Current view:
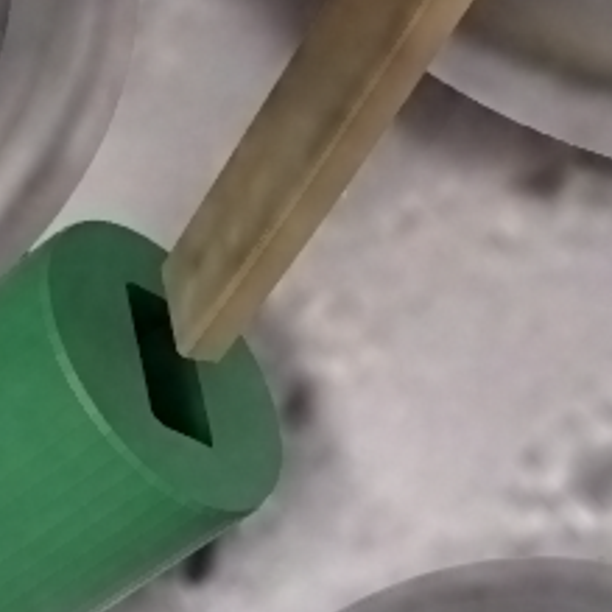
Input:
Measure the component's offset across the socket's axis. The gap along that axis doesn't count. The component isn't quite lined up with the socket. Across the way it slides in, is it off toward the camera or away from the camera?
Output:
toward

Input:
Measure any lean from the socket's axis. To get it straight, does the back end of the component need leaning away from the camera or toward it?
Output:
Away from the camera

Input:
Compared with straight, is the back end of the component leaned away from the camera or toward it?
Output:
Toward the camera

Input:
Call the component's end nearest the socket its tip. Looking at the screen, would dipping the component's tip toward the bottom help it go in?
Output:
No

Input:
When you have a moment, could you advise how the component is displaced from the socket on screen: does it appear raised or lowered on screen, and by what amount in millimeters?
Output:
Raised, 2 mm
